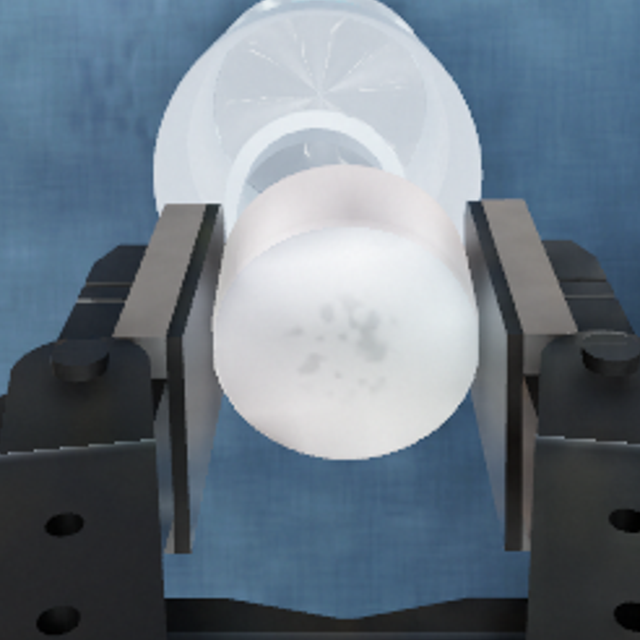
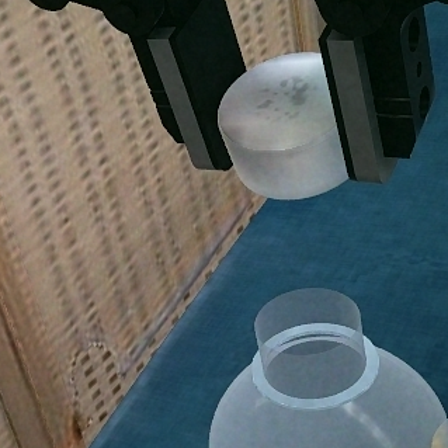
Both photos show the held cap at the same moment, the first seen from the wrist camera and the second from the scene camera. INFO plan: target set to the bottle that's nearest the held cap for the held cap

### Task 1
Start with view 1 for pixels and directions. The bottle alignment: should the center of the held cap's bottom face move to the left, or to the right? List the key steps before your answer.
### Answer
Leading end at [344, 277], bottle at [316, 203]
Gap along the axis ≈ 59.9 mm
Pushed straight on, it lands at [339, 181]
Its miss has a component of 22.7 px to the right
Scale that way ≈ 5.98 px/mm
Offset = 22.7 / 5.98 = 3.8 mm
Answer: Left
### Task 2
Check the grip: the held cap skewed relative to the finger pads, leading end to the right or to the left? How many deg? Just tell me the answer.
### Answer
0 degrees
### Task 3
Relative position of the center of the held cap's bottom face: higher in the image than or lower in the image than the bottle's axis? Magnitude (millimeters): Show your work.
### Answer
Leading end at [344, 277], bottle at [316, 203]
Gap along the axis ≈ 59.9 mm
Pushed straight on, it lands at [339, 181]
Its miss has a component of 21.8 px toward the top of the picture
Scale that way ≈ 5.98 px/mm
Offset = 21.8 / 5.98 = 3.6 mm
Answer: Higher, 3.6 mm
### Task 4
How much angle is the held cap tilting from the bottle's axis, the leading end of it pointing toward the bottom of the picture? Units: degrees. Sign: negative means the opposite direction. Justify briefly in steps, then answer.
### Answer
Leading end at [344, 277]
10 mm back along its center line: [345, 323]
If it were straight, that would be at [345, 301]
The difference has a component of 22.8 px toward the bottom of the picture
At about 8.79 px/mm, that's 22.8 / 8.79 = 2.6 mm
Its rear end leans asin(2.6 / 10) = 15° that way, so its leading end points toward the top of the picture
Answer: -15
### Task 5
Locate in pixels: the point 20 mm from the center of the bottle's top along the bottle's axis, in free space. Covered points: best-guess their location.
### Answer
[315, 230]
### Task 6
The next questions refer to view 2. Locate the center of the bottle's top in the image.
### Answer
[313, 363]
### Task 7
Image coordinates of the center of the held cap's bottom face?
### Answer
[302, 148]
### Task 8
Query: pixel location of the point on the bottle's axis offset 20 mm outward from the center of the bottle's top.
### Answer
[303, 299]
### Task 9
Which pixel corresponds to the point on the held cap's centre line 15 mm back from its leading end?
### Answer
[285, 98]
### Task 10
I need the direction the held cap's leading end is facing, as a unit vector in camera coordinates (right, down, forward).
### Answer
[0.36, 0.64, 0.68]
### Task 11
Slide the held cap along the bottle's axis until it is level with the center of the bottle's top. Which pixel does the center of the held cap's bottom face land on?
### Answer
[334, 356]
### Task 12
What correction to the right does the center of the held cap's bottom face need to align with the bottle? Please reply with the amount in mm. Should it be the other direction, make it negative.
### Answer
-5.0
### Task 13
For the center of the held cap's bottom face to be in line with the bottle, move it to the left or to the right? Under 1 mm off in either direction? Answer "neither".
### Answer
Left
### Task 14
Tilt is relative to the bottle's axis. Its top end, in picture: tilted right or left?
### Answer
left
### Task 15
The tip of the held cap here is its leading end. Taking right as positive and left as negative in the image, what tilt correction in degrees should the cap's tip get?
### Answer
-7°
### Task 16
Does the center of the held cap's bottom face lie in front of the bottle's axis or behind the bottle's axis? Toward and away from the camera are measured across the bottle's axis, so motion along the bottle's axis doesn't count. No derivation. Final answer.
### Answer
Behind
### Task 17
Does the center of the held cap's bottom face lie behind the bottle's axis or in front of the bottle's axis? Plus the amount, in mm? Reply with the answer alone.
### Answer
Behind, 1.5 mm
